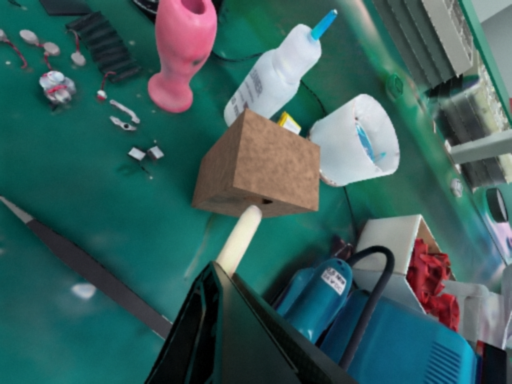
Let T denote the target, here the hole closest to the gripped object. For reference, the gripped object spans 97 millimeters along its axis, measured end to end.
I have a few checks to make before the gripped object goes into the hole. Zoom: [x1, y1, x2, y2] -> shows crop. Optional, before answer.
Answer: [190, 170, 310, 290]
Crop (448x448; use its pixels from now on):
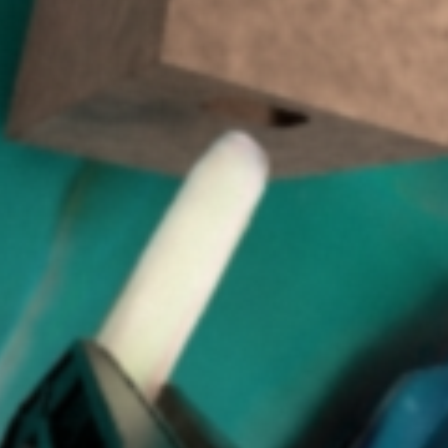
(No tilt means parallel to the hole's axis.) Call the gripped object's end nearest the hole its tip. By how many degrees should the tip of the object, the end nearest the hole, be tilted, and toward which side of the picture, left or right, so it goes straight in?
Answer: 21° to the left
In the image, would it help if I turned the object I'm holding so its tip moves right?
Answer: No
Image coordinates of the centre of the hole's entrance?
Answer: (255, 112)
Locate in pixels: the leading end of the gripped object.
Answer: (248, 140)
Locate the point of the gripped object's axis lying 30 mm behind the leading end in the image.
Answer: (136, 340)
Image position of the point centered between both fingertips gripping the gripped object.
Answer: (99, 404)
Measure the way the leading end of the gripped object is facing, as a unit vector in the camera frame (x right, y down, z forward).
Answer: [0.47, -0.81, 0.34]
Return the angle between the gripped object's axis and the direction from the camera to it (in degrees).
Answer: 74°
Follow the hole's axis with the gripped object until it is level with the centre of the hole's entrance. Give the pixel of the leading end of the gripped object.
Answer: (252, 112)
